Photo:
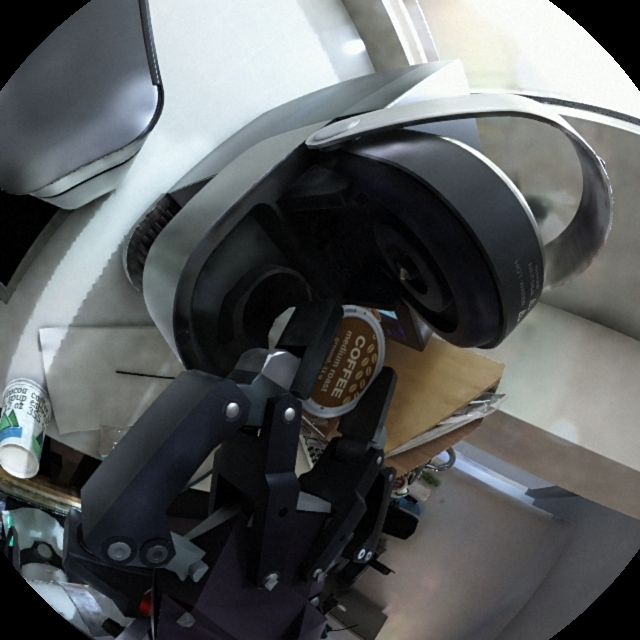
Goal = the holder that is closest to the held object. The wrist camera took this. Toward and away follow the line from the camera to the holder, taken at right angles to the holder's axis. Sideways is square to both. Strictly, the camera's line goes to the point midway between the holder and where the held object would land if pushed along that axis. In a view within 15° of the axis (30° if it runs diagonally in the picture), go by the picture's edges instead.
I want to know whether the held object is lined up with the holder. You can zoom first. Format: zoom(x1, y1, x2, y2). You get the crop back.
zoom(190, 230, 380, 420)
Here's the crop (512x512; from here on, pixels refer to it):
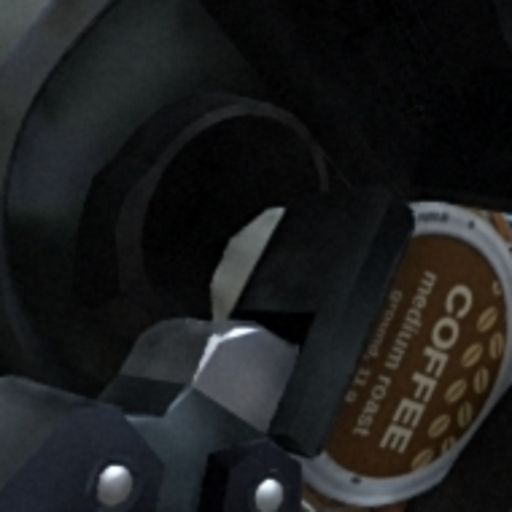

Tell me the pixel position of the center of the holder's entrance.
[238, 225]

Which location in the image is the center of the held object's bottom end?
[288, 291]

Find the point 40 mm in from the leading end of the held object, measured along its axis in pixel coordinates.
[399, 352]

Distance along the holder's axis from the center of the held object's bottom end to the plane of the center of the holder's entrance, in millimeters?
7.8 mm

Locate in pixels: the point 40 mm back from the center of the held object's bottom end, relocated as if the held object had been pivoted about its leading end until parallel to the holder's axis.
[434, 370]

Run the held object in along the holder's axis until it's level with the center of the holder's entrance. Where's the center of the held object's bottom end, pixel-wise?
[265, 278]

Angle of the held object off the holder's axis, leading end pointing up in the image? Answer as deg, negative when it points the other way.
0

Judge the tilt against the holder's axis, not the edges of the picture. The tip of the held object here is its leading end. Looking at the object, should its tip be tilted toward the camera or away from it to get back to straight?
toward

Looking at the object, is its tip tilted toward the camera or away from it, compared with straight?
away

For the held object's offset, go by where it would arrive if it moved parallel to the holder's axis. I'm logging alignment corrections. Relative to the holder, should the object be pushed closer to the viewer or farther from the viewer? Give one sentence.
It should be pushed closer to the viewer.

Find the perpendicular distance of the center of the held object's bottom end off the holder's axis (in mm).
15.9 mm
